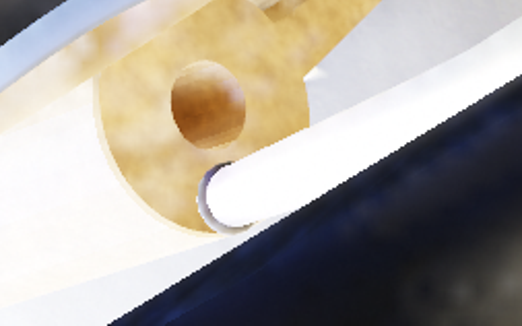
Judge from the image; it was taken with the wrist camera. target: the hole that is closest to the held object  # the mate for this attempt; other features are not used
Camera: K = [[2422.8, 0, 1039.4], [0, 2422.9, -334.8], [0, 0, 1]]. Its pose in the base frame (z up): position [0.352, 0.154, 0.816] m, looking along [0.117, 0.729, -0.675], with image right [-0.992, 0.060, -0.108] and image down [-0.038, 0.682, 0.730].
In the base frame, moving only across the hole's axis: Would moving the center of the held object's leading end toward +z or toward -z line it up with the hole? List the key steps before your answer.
Move toward the bottom of the picture ≈ -8.1 mm, along [-0.37, 0.60, 0.71]
Move further from the camera ≈ 9.4 mm, along [-0.37, 0.61, -0.71]
z: -8.1 × 0.71 + 9.4 × -0.71 = -12.4 mm
Answer: -z

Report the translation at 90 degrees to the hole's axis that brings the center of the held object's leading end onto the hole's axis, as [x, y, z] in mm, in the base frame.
[-0.5, 0.8, -12.4]

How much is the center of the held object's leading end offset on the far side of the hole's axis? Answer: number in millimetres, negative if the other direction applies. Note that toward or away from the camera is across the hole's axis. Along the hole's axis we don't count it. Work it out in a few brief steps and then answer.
Leading end at [228, 199], hole at [208, 105]
Gap along the axis ≈ 10.0 mm
Pushed straight in, it lands at [151, 224]
Its miss has a component of 90.1 px nearer to the camera
Scale that way ≈ 9.54 px/mm
Offset = 90.1 / 9.54 = 9.4 mm
Answer: -9.4

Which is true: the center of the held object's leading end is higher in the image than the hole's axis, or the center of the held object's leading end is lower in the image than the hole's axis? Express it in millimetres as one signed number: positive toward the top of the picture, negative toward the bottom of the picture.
-8.1

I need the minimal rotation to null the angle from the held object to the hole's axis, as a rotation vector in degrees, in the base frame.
[2, -3, -7]

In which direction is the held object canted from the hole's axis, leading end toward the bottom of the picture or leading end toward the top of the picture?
down

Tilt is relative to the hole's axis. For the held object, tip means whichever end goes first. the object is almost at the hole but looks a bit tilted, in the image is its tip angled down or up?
its tip is angled down.

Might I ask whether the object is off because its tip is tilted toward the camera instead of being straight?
No

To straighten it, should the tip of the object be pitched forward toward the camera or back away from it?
The tip should be pitched forward toward the camera.
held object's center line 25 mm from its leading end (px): [404, 130]
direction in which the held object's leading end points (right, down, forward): [-0.74, 0.34, 0.58]
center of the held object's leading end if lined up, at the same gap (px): [284, 79]
